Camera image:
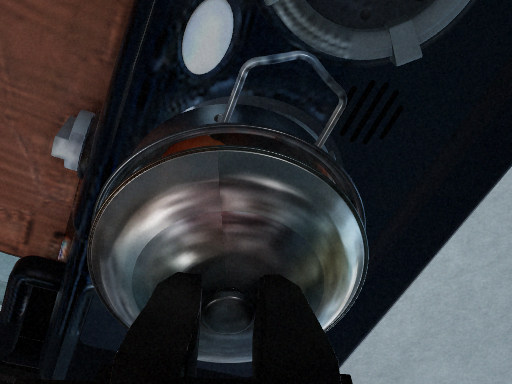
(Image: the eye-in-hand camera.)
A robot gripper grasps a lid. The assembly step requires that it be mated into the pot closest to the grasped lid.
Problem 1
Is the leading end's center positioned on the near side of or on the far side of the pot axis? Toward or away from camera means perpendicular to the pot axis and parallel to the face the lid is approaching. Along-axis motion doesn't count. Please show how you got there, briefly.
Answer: Leading end at (229, 266), pot at (231, 244)
Gap along the axis ≈ 13.9 mm
Pushed straight in, it lands at (228, 240)
Its miss has a component of 4.3 px to the near side
Scale that way ≈ 2.05 px/mm
Offset = 4.3 / 2.05 = 2.1 mm
So: Near side

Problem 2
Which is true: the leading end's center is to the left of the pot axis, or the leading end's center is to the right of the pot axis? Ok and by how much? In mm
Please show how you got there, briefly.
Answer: Leading end at (229, 266), pot at (231, 244)
Gap along the axis ≈ 13.9 mm
Pushed straight in, it lands at (228, 240)
Its miss has a component of 2.0 px left
Scale that way ≈ 2.7 px/mm
Offset = 2.0 / 2.7 = 0.7 mm
So: 0.7 mm left

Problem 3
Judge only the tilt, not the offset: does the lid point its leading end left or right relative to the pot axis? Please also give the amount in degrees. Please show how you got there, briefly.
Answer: Leading end at (229, 266)
20 mm back along its center line: (228, 309)
If it were straight, that would be at (229, 311)
The difference has a component of 1.6 px left
At about 3.23 px/mm, that's 1.6 / 3.23 = 0.5 mm
Its rear end leans asin(0.5 / 20) = 1° that way, so its leading end points right
So: 1 degree right

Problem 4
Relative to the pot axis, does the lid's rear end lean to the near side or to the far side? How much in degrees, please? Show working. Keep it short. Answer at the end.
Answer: Leading end at (229, 266)
20 mm back along its center line: (228, 309)
If it were straight, that would be at (229, 311)
The difference has a component of 2.2 px to the near side
At about 2.19 px/mm, that's 2.2 / 2.19 = 1.0 mm
Its rear end leans asin(1.0 / 20) = 3° that way, so its leading end points to the far side
So: 3 degrees to the near side

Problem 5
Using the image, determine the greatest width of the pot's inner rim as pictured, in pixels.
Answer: 264

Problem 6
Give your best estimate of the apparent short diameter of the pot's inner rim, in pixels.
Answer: 201

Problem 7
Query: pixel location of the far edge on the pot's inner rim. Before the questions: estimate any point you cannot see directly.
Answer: (232, 330)

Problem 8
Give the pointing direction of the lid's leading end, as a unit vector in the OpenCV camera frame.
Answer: [-0.03, -0.53, 0.85]
